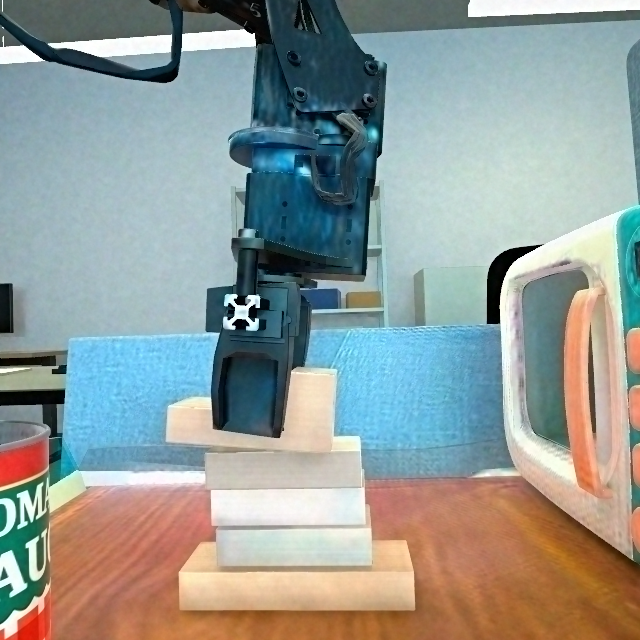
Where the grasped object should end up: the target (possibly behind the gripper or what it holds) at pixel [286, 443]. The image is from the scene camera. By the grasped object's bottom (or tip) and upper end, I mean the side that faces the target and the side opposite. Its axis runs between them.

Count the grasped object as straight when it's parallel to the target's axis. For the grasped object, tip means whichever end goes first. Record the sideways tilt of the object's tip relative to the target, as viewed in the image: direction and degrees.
Left, 5°
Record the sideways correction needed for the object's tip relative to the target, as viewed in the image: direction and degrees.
Right, 5°
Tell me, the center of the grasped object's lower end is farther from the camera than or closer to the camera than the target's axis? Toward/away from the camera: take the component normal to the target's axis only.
closer
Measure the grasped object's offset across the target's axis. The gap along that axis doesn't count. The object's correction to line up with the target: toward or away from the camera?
Away
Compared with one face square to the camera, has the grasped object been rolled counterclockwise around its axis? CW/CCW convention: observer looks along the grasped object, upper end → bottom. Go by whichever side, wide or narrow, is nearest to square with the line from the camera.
no
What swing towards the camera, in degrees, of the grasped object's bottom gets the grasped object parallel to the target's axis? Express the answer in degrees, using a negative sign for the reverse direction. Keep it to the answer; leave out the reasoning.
1
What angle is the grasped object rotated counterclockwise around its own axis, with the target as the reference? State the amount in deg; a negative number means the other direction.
1
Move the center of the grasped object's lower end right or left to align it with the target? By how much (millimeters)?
right, 12.7 mm
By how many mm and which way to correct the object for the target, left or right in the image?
12.7 mm right
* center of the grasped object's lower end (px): (254, 440)
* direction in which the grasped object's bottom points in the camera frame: [-0.06, 1.00, -0.02]
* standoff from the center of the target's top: 4.8 mm
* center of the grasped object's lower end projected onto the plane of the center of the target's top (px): (254, 452)
